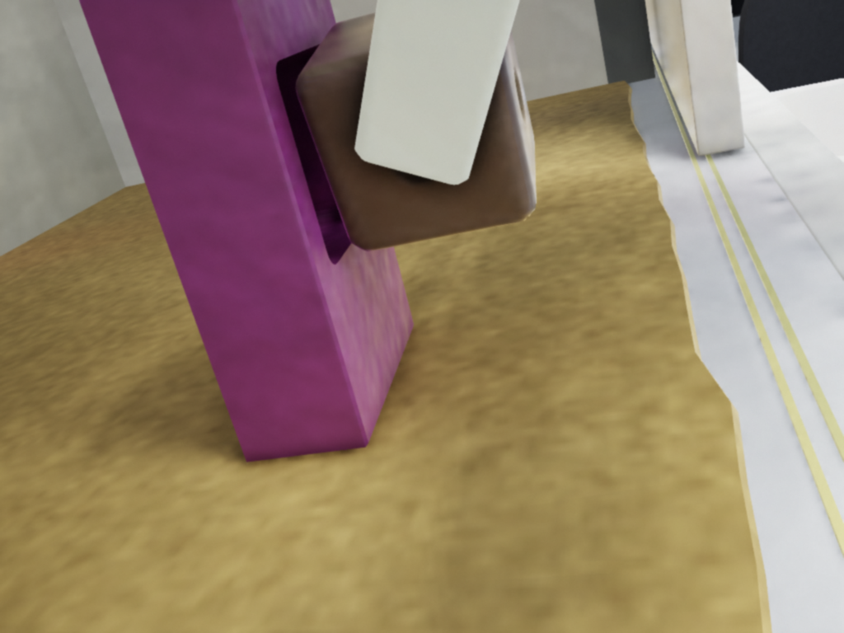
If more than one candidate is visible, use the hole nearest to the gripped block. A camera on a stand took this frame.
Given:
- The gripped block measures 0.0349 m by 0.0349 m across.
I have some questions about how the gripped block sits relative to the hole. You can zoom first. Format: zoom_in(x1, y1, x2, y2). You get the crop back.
zoom_in(100, 0, 590, 490)
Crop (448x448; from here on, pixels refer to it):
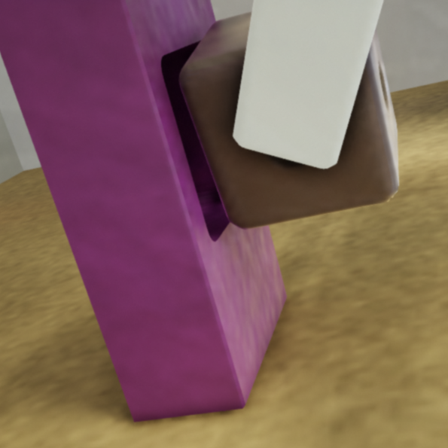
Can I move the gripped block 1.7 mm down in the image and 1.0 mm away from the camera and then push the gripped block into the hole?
Not yet. Twist the gripped block 11° clockwise, as seen from its rear end. Then make that move, and guide it straight in.
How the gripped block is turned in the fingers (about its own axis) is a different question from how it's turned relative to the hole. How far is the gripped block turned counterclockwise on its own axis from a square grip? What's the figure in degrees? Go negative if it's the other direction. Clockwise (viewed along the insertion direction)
+4
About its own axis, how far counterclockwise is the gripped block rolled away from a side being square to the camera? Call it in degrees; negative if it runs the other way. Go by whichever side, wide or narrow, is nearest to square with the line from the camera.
+19
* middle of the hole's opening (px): [210, 135]
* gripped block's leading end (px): [218, 125]
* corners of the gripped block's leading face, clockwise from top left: [207, 22], [253, 163], [229, 234], [171, 74]
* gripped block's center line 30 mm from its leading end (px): [359, 93]
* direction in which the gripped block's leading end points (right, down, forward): [-0.96, 0.17, 0.23]
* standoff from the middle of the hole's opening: 2.5 mm
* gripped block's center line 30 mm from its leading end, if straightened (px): [360, 95]
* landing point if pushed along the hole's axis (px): [207, 127]
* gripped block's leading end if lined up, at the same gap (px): [221, 133]
